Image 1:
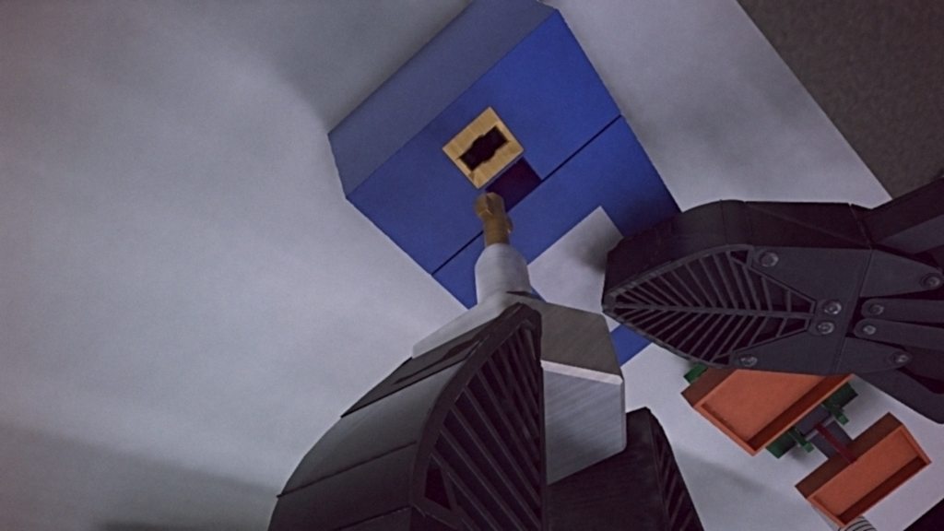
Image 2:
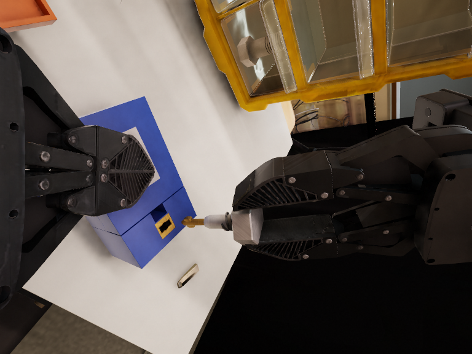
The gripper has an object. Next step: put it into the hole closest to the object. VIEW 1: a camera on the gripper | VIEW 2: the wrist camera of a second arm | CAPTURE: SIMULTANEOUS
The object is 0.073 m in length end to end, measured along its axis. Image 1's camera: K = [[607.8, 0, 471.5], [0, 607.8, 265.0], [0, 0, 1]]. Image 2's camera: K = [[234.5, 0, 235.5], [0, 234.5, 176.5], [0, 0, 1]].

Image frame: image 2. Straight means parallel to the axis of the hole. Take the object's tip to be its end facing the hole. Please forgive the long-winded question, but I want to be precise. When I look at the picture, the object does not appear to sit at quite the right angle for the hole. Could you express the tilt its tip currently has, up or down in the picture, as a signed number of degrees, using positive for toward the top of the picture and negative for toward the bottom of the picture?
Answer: -11°

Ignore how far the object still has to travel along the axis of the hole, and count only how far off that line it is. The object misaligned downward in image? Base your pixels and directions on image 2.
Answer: No

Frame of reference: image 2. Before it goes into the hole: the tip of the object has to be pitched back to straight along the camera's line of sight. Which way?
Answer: Away from the lens

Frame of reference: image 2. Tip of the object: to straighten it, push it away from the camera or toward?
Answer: Away

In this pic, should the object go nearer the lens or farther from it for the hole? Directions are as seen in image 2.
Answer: Nearer
